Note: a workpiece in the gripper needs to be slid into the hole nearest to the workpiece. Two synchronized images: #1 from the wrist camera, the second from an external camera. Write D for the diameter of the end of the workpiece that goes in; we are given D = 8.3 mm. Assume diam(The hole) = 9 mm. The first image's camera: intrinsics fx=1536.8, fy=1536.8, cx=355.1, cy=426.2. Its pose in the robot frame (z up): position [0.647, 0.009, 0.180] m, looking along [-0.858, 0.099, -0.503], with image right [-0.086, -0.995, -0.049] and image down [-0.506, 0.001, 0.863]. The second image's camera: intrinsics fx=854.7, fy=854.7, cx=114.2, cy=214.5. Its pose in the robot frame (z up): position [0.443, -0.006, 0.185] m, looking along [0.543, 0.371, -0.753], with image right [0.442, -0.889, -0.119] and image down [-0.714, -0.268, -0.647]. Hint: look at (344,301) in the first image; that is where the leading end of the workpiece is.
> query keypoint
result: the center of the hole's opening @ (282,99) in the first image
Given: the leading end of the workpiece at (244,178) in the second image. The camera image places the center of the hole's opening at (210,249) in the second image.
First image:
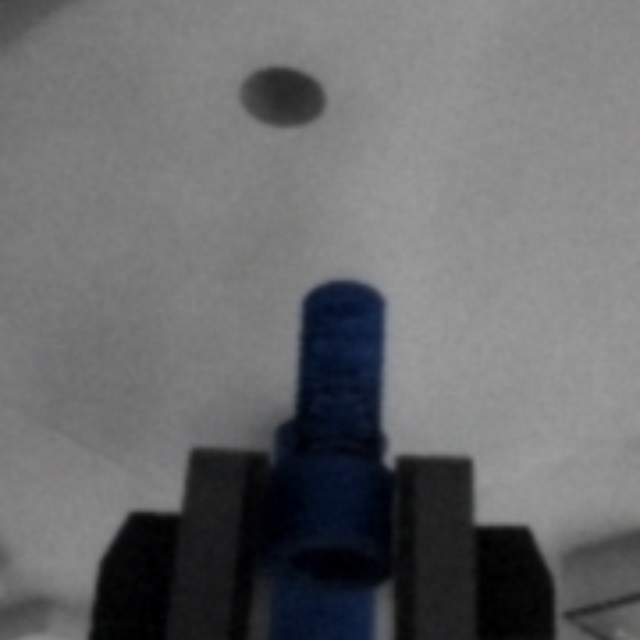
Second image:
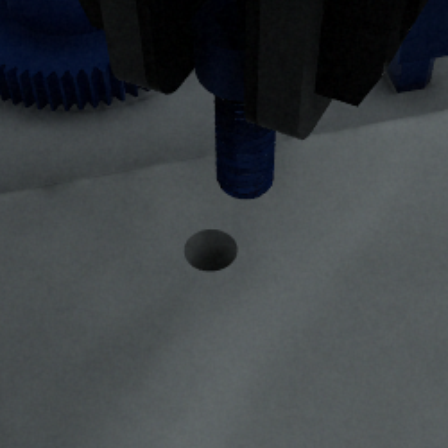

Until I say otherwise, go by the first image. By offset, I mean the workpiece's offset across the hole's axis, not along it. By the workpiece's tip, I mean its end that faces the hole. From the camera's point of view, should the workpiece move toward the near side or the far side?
Toward the near side.
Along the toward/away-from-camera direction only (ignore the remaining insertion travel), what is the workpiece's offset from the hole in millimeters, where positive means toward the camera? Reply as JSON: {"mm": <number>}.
{"mm": -1.9}
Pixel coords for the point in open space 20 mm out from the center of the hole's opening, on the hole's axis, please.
(267,251)
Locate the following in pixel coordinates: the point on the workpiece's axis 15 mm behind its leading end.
(335,432)
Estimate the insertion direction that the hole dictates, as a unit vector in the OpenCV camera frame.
[0.05, -0.86, 0.50]
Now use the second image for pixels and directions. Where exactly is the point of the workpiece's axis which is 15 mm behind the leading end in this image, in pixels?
(243,101)
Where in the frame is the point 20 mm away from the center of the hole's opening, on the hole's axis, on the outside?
(205,169)
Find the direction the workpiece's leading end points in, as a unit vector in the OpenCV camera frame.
[0.12, 0.64, 0.75]
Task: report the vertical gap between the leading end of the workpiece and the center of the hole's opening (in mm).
24.0 mm
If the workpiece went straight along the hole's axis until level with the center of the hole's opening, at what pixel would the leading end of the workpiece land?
(245,276)
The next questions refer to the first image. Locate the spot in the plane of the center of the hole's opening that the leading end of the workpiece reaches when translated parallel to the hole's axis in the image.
(356,117)
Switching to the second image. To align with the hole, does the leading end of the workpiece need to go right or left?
Left
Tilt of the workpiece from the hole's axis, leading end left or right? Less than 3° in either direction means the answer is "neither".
neither
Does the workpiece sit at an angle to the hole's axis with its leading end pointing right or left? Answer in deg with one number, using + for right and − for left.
0
